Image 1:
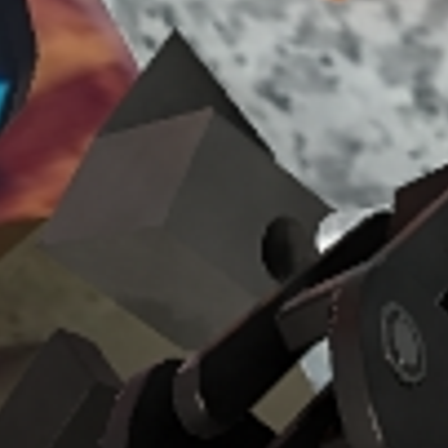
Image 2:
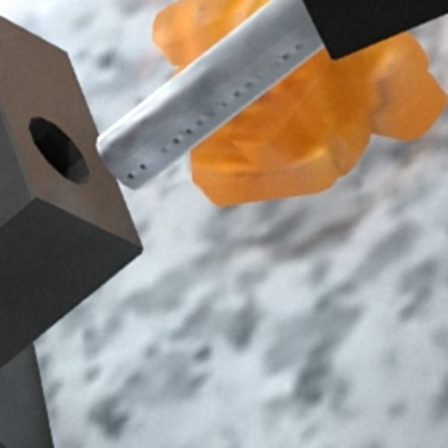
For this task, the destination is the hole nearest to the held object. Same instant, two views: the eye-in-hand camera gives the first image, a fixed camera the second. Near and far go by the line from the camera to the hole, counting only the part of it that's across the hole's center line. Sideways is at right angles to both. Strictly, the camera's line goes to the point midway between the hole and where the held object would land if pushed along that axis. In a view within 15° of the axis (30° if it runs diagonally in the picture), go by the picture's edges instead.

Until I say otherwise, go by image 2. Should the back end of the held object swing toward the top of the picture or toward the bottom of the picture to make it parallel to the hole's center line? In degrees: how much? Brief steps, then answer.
Leading end at (119, 163)
20 mm back along its center line: (245, 64)
If it were straight, that would be at (241, 60)
The difference has a component of 5.5 px toward the bottom of the picture
At about 8.6 px/mm, that's 5.5 / 8.6 = 0.6 mm
Its back end leans asin(0.6 / 20) = 2° that way, so its leading end points toward the top of the picture
So: 2 degrees up
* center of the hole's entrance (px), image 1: (286, 249)
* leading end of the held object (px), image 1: (334, 241)
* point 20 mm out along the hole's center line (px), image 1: (377, 236)
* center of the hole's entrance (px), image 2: (59, 150)
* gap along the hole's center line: 5.1 mm
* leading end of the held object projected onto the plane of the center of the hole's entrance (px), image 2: (89, 188)
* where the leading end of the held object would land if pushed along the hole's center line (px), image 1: (312, 244)
